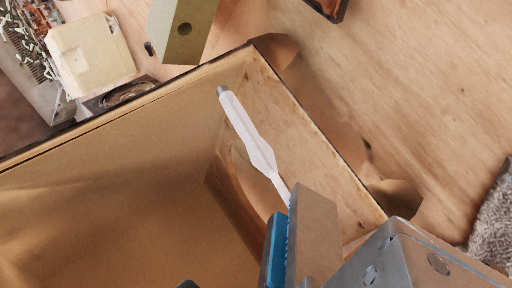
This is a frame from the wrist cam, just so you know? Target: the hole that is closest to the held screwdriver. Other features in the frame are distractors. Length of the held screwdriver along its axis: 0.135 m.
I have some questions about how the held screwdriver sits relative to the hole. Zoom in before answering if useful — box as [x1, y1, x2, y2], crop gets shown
[110, 0, 280, 170]
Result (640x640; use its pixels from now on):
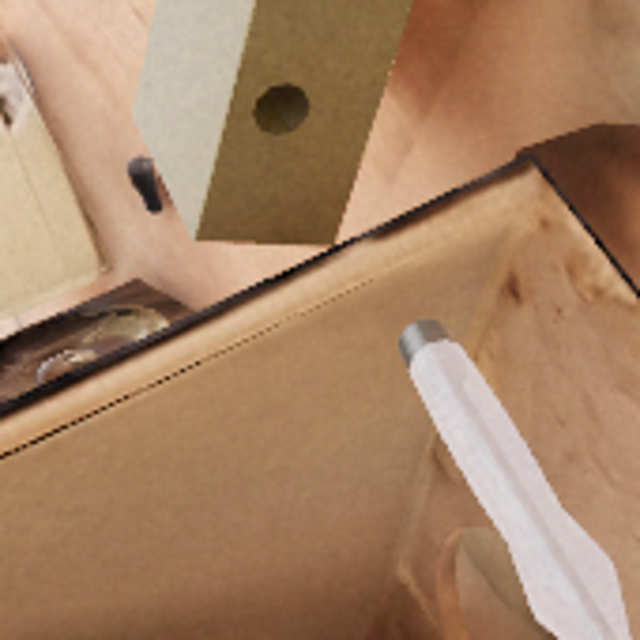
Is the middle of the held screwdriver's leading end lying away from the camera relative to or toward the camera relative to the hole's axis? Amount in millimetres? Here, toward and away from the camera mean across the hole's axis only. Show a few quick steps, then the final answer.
Leading end at (421, 338), hole at (281, 109)
Gap along the axis ≈ 70.6 mm
Pushed straight in, it lands at (286, 111)
Its miss has a component of 4.3 px away from the camera
Scale that way ≈ 4.29 px/mm
Offset = 4.3 / 4.29 = 1.0 mm
=> away, 1.0 mm
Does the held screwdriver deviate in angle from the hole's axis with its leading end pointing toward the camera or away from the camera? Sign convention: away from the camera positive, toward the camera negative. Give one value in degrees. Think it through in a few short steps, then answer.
Leading end at (421, 338)
50 mm back along its center line: (538, 532)
If it were straight, that would be at (544, 545)
The difference has a component of 13.2 px toward the camera
At about 3.86 px/mm, that's 13.2 / 3.86 = 3.4 mm
Its back end leans asin(3.4 / 50) = 4° that way, so its leading end points away from the camera
=> 4
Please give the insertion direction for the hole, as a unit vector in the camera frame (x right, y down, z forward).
[-0.42, -0.70, 0.58]
